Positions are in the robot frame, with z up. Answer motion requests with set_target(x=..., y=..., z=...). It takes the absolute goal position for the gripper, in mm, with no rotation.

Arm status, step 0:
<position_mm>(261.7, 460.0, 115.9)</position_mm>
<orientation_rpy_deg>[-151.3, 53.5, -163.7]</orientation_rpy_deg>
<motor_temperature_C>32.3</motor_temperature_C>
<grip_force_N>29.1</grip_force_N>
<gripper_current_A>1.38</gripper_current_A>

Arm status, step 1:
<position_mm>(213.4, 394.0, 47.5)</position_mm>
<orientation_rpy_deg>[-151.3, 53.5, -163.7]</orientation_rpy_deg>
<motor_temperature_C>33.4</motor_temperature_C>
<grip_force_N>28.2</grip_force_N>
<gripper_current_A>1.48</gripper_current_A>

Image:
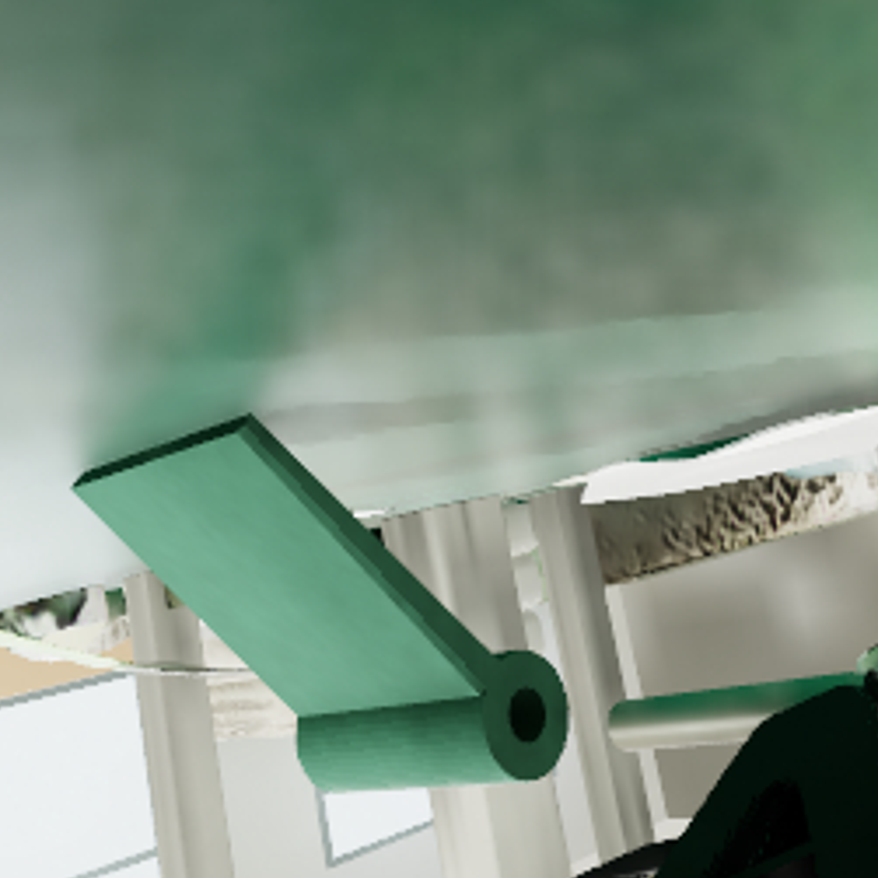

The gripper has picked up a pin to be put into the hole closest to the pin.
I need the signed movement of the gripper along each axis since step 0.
(-48.3, -66.0, -68.4)
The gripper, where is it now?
(213.4, 394.0, 47.5)
